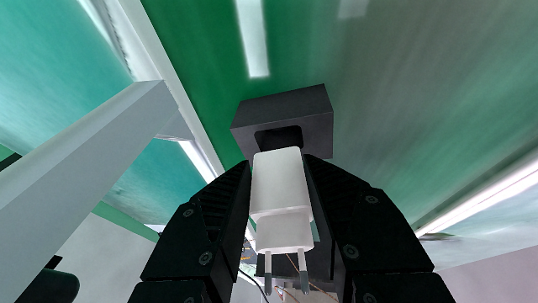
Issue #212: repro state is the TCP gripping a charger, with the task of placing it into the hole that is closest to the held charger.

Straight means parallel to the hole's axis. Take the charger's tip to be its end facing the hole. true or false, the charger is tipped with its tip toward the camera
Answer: false
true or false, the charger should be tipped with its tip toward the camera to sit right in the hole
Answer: true
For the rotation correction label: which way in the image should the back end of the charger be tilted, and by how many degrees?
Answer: Left, 5°
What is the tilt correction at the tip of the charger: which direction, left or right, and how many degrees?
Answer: Right, 5°
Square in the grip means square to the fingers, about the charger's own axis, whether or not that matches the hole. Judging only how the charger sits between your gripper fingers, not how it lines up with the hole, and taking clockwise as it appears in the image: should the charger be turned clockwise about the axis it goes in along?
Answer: Yes
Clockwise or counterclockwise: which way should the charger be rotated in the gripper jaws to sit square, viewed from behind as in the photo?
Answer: Clockwise
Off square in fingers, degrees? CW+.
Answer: -7°
